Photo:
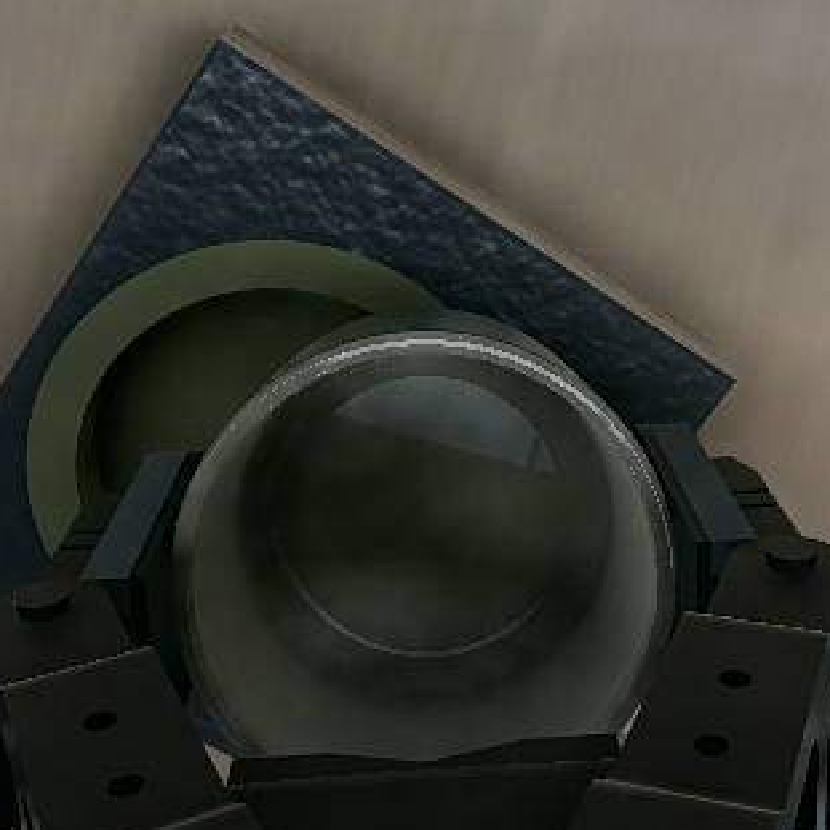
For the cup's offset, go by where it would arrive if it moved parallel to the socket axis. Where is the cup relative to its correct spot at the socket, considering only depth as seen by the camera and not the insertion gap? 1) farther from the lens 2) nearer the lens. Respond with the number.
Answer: 2

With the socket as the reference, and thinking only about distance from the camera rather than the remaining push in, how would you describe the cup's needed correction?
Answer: Further from the camera

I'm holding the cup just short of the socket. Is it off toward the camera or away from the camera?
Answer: It's off toward the camera.

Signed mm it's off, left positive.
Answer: -21 mm

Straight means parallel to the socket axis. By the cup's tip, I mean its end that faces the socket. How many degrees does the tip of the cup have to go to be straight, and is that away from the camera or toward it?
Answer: 12°, toward the camera

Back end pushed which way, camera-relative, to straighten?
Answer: Away from the camera.

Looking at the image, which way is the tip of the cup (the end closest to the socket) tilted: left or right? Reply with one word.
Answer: right

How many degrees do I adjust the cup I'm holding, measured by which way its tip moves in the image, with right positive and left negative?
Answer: -2°
